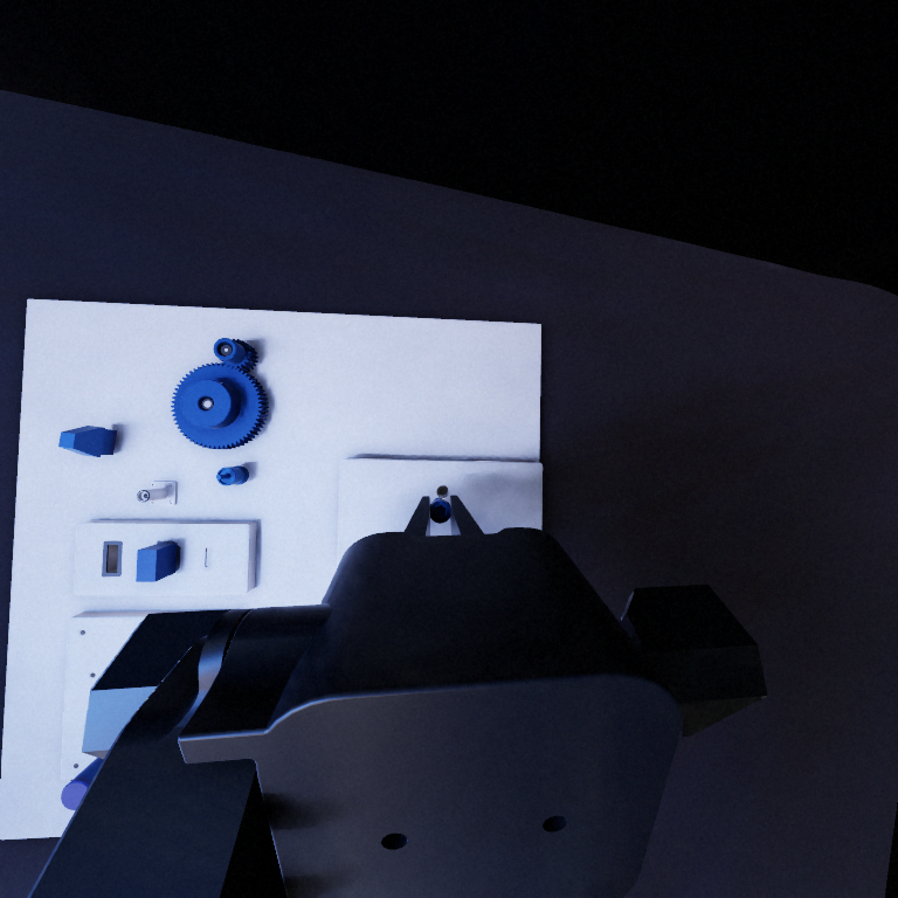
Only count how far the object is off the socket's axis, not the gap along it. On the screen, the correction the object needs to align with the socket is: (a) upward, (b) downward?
(a) upward

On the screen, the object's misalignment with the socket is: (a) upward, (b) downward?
(b) downward

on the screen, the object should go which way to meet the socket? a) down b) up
b

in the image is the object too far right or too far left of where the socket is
too far left
